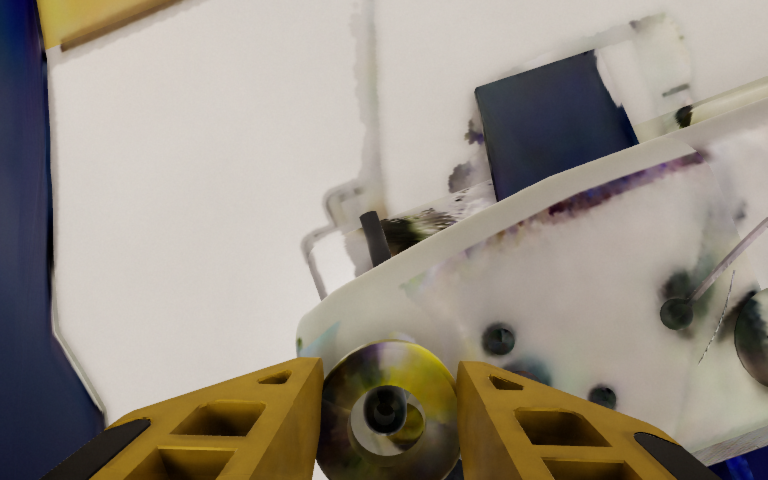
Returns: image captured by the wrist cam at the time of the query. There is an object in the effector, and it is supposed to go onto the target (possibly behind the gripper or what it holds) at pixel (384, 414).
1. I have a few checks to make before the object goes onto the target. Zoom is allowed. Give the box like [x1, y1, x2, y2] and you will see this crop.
[260, 230, 510, 480]
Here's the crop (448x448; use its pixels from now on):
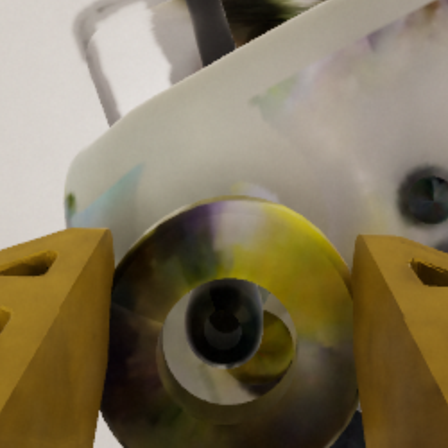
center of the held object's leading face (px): [226, 333]
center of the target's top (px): [223, 330]
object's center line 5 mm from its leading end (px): [225, 348]
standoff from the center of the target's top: 4.8 mm
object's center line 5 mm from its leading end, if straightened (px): [224, 349]
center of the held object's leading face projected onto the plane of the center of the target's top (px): [227, 319]

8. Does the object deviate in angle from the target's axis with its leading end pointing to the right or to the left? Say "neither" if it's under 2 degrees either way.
neither

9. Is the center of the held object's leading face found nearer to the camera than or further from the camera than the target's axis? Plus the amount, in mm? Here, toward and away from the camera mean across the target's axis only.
nearer, 1.6 mm

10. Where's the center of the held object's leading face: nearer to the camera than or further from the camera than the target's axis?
nearer
